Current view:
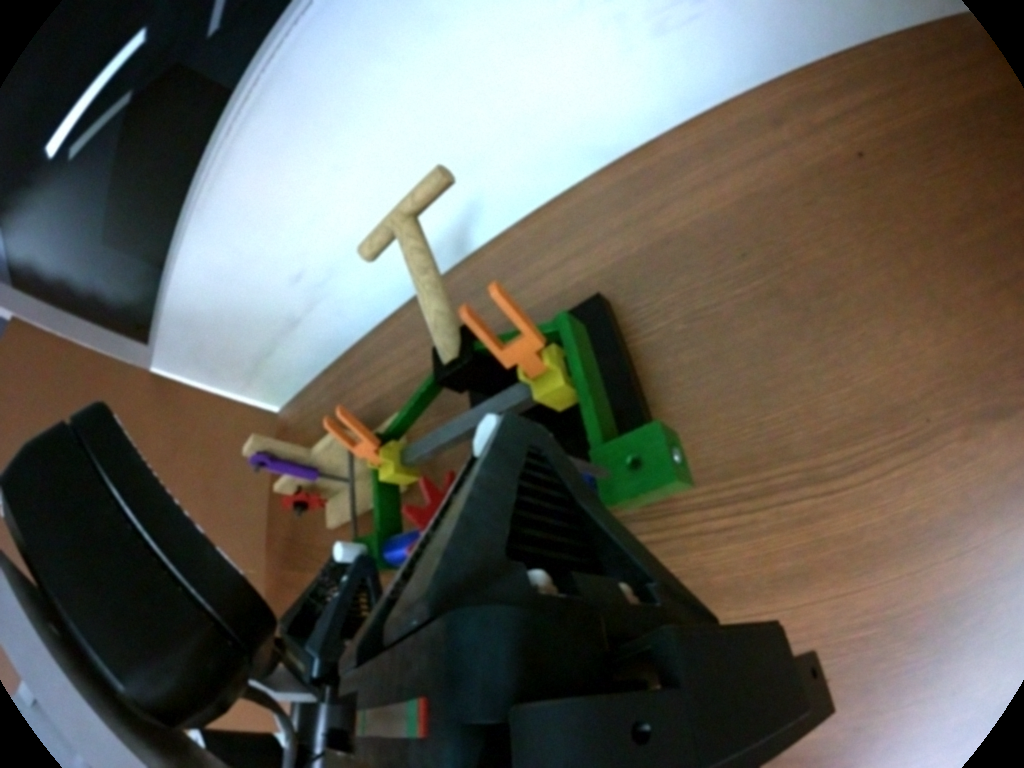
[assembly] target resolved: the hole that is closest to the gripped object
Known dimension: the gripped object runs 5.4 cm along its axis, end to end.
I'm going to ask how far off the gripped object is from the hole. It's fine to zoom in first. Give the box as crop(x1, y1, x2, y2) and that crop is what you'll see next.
crop(560, 410, 660, 510)
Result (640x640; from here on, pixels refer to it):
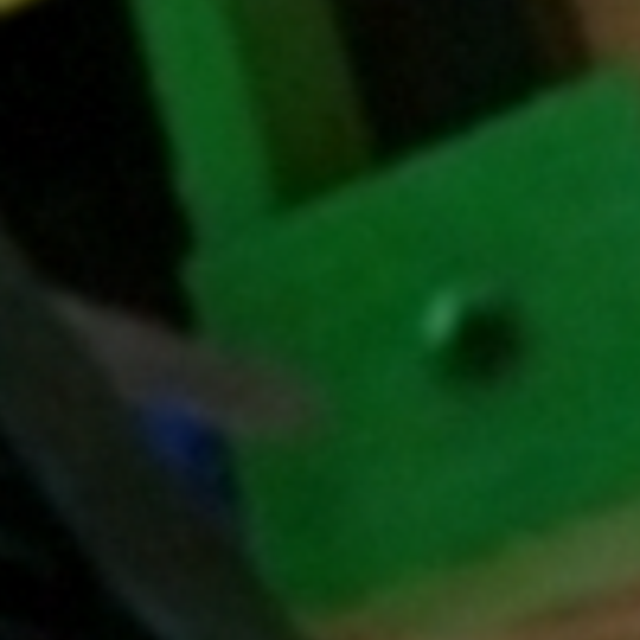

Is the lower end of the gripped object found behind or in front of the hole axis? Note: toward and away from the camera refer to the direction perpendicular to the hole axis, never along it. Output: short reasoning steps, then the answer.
Leading end at [320, 416], hole at [476, 340]
Gap along the axis ≈ 22.1 mm
Pushed straight in, it lands at [467, 454]
Its miss has a component of 25.7 px toward the viewer
Scale that way ≈ 13.49 px/mm
Offset = 25.7 / 13.49 = 1.9 mm
Answer: In front

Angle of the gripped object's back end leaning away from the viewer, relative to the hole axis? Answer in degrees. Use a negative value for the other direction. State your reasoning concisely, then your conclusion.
If it were straight, the gripped object would be seen about 28° from end-on
It's seen about 48° from end-on
Its back end leans 48 - 28 = 20° away from the viewer, so its leading end points toward the viewer
Answer: 20

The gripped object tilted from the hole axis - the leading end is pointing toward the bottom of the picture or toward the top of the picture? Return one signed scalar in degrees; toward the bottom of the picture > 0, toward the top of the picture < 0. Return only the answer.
0

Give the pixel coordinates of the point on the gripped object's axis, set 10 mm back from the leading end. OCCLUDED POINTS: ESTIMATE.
[196, 378]

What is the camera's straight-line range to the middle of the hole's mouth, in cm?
17.7 cm

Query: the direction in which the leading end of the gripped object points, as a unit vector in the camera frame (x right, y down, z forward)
[0.84, 0.34, 0.42]

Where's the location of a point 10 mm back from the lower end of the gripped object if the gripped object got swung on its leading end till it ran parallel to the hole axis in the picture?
[240, 395]
